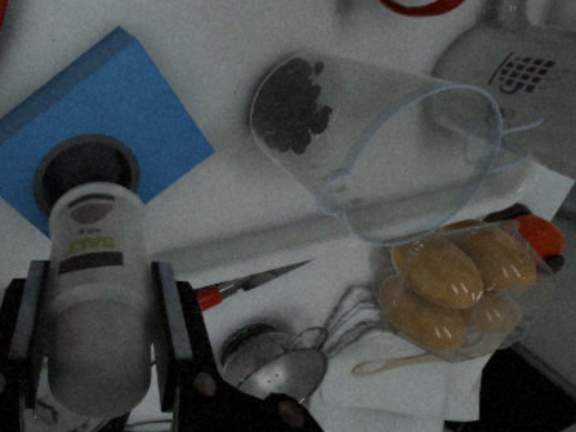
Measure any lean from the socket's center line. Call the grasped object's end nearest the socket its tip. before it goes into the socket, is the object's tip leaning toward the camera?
no
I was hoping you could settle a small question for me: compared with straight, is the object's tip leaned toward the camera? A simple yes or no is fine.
No
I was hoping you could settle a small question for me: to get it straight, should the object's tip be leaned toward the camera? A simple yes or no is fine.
Yes
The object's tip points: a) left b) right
b
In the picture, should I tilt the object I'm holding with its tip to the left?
Yes
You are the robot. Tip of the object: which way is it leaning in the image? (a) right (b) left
a
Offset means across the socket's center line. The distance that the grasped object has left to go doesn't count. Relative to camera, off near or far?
Far
